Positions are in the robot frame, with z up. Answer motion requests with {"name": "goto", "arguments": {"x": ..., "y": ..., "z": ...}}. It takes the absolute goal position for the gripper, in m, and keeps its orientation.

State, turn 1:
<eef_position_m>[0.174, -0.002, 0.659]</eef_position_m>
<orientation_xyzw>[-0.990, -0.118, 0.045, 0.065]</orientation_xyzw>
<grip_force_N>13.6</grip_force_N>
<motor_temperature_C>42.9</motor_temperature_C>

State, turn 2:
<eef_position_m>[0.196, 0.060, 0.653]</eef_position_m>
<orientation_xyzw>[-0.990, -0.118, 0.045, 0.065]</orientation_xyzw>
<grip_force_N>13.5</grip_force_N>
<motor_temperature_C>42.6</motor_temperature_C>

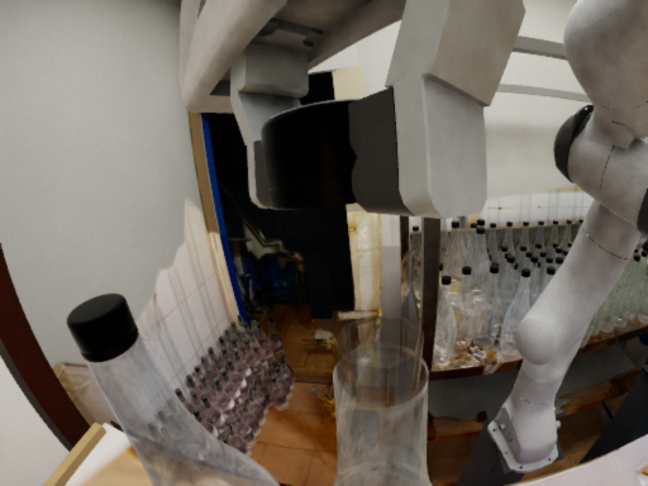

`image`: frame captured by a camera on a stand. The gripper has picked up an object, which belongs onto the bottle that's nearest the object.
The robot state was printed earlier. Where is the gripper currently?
[0.196, 0.060, 0.653]
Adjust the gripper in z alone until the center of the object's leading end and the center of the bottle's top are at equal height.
{"name": "goto", "arguments": {"x": 0.196, "y": 0.060, "z": 0.615}}
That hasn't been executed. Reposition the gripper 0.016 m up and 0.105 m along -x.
{"name": "goto", "arguments": {"x": 0.091, "y": 0.060, "z": 0.669}}
